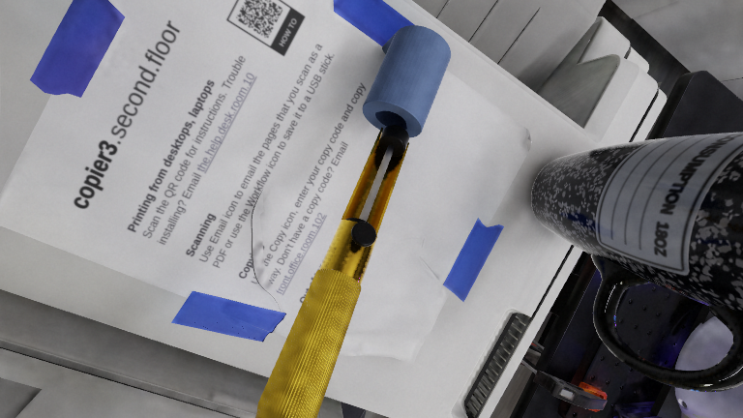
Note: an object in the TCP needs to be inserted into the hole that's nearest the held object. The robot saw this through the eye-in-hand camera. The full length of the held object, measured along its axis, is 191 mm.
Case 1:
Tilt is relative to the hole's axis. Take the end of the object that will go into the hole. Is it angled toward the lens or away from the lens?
Away from the lens

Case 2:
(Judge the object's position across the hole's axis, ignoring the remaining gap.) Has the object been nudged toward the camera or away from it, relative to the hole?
Away from it

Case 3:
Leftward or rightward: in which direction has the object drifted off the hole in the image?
Rightward

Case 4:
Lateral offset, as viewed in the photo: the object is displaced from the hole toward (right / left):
Right
